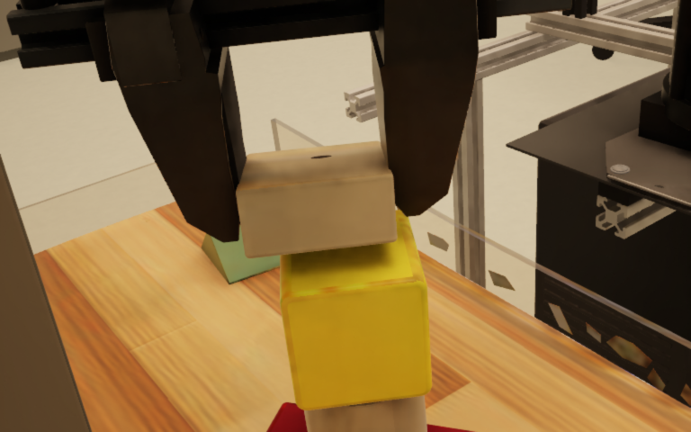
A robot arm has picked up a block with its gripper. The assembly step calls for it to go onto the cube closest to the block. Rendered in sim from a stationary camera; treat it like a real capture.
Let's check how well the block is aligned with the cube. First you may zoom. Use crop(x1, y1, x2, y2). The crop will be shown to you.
crop(140, 40, 520, 420)
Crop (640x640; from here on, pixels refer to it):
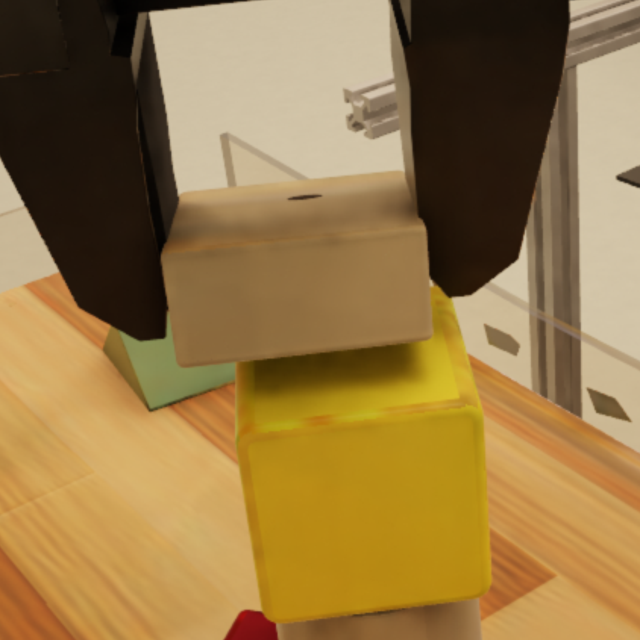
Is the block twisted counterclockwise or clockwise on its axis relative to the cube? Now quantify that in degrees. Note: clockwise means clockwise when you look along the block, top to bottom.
Counterclockwise, 0.2°
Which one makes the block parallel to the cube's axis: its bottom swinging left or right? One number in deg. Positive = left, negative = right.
0.0
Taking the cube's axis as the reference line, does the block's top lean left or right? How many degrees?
0.0°
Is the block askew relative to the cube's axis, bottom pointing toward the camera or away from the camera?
Toward
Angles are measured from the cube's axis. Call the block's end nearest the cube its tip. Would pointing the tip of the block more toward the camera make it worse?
Yes
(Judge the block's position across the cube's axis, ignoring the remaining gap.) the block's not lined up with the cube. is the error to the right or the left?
to the left
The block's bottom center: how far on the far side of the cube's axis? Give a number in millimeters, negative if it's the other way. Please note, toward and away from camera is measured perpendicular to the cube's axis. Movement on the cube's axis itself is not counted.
3
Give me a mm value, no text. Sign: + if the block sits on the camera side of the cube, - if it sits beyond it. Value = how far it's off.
-3
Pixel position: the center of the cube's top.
(349, 348)
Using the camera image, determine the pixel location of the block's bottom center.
(304, 316)
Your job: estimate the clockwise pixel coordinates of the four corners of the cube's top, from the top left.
(238, 303), (447, 280), (478, 401), (235, 427)
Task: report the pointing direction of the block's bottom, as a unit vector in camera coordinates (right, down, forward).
[0.11, 0.95, 0.30]
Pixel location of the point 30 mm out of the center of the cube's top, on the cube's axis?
(325, 121)
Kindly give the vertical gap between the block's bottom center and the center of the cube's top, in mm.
3 mm
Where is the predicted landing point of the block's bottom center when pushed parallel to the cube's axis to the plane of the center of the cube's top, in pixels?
(307, 339)
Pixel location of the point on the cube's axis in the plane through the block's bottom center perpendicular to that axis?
(346, 325)
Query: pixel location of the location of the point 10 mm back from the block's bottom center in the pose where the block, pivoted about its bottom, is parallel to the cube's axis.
(295, 244)
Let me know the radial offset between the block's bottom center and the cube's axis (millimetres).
6 mm
